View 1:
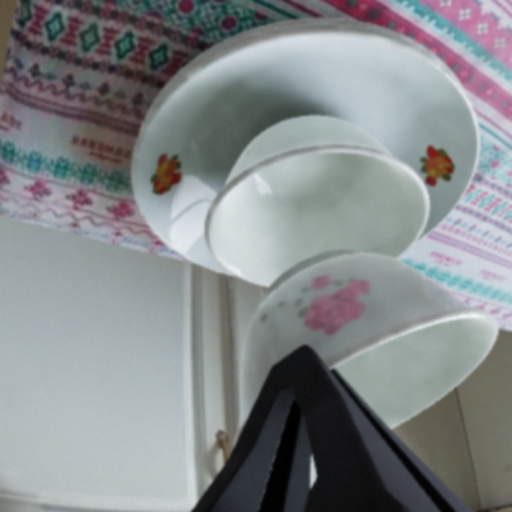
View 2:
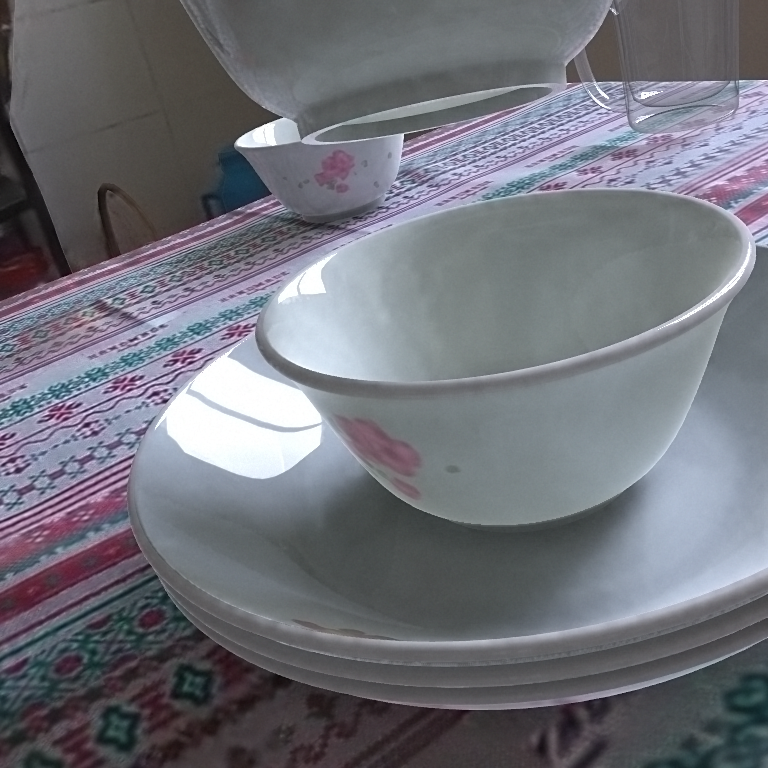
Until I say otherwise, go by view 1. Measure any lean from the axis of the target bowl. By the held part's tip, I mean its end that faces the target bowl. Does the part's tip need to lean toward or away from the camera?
It needs to lean toward the camera.

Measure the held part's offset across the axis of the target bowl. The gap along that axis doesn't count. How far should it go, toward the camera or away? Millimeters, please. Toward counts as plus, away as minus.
-5.1 mm

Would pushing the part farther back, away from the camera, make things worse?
No

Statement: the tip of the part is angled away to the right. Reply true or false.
false

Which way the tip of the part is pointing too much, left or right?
It points too much to the left.

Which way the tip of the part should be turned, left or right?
It should be turned to the right.

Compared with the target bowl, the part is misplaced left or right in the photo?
Left

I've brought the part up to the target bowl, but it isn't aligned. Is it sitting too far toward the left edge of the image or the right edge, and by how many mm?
The left edge, 5.0 mm

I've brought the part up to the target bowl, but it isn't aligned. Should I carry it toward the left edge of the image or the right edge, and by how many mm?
The right edge, 5.0 mm
